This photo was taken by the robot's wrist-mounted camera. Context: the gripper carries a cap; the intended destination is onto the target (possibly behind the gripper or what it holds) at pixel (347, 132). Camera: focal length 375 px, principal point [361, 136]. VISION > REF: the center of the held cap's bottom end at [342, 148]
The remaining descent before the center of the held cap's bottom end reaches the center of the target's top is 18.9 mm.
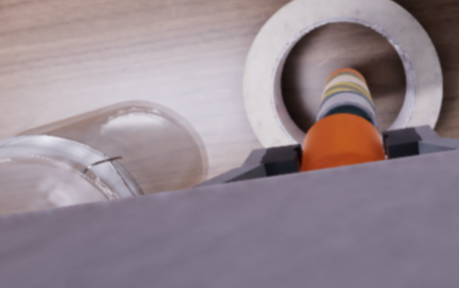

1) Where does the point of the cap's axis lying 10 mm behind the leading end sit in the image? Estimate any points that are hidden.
[344, 165]

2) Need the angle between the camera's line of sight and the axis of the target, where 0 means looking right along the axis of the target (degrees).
17

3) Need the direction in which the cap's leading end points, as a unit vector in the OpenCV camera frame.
[-0.08, -0.49, 0.87]

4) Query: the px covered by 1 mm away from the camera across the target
2.5

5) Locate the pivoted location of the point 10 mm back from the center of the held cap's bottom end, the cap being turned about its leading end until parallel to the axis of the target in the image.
[342, 159]

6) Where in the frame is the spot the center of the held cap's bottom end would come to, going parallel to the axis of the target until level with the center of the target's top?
[343, 132]

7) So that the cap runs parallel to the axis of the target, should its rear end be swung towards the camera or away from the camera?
towards

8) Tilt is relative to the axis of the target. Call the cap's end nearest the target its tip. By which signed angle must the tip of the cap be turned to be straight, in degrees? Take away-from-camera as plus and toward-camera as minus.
+12°

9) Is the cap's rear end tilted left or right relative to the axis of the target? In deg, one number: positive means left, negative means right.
-3

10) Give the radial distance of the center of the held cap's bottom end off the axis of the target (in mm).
2
